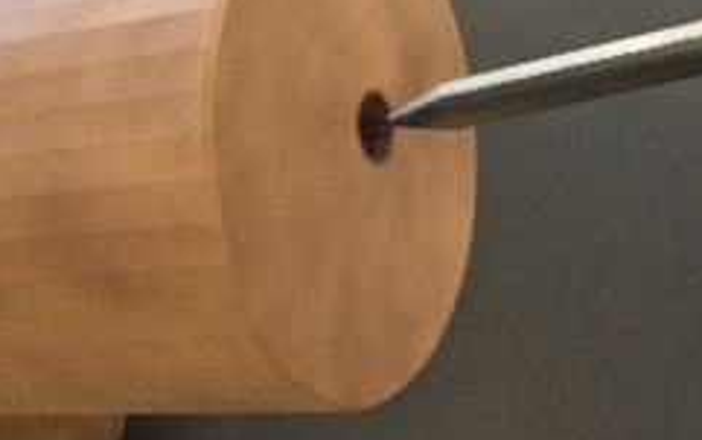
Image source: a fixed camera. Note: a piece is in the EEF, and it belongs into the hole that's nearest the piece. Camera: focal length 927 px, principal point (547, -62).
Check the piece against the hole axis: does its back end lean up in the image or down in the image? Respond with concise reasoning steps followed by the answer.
Leading end at (390, 121)
20 mm back along its center line: (604, 71)
If it were straight, that would be at (610, 95)
The difference has a component of 25.1 px up in the image
At about 12.55 px/mm, that's 25.1 / 12.55 = 2.0 mm
Its back end leans asin(2.0 / 20) = 6° that way, so its leading end points down in the image
Answer: Up

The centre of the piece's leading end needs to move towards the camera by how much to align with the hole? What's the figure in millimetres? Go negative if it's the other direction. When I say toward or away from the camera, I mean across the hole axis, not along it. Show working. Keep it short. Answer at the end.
Leading end at (390, 121), hole at (376, 126)
Gap along the axis ≈ 0.5 mm
Pushed straight in, it lands at (385, 121)
Its miss has a component of 9.6 px away from the camera
Scale that way ≈ 5.67 px/mm
Offset = 9.6 / 5.67 = 1.7 mm
Answer: +1.7

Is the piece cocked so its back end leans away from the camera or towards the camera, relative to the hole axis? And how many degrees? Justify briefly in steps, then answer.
Leading end at (390, 121)
20 mm back along its center line: (604, 71)
If it were straight, that would be at (610, 95)
The difference has a component of 2.1 px towards the camera
At about 3.2 px/mm, that's 2.1 / 3.2 = 0.7 mm
Its back end leans asin(0.7 / 20) = 2° that way, so its leading end points away from the camera
Answer: Towards, 2°

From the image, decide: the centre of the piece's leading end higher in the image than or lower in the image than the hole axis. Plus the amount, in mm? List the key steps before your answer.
Leading end at (390, 121), hole at (376, 126)
Gap along the axis ≈ 0.5 mm
Pushed straight in, it lands at (385, 121)
Its miss has a component of 3.7 px up in the image
Scale that way ≈ 11.75 px/mm
Offset = 3.7 / 11.75 = 0.3 mm
Answer: Higher, 0.3 mm
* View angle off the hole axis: 61°
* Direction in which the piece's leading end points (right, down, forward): [-0.91, 0.26, 0.31]
